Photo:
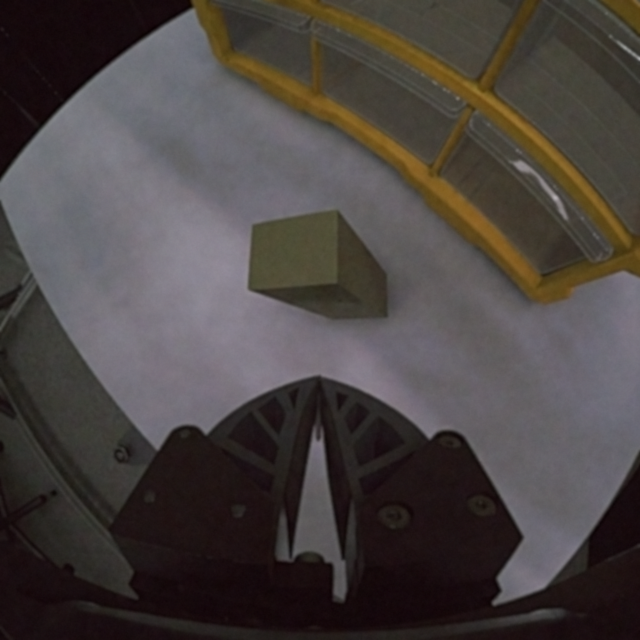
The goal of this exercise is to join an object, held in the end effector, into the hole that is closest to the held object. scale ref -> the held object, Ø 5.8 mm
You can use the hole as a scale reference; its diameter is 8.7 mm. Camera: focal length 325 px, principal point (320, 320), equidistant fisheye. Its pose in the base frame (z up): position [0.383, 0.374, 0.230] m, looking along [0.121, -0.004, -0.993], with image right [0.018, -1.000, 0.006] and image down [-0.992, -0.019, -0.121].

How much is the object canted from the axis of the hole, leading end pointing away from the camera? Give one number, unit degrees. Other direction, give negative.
0
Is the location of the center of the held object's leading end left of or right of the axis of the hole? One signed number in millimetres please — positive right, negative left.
-2
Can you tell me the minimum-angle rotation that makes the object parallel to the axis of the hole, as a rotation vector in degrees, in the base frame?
[0, 0, 0]
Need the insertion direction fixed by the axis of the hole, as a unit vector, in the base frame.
[1.00, 0.00, 0.00]
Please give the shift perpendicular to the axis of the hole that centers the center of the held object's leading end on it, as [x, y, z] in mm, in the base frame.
[0.0, -2.0, -6.6]
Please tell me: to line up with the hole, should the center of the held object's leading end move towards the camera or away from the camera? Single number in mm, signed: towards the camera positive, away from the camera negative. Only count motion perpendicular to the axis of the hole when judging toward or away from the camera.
-7
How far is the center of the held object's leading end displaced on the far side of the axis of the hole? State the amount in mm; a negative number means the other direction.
-7
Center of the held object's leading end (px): (319, 378)
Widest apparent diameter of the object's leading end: 15 px
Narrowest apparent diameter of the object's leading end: 1 px
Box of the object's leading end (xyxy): [311, 377, 327, 378]
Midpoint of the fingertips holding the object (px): (318, 408)
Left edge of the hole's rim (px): (315, 289)
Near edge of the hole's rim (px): (325, 287)
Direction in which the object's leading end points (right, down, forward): [0.02, -0.99, 0.12]
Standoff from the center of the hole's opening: 35 mm
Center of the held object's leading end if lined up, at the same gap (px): (324, 377)
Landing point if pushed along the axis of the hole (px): (321, 285)
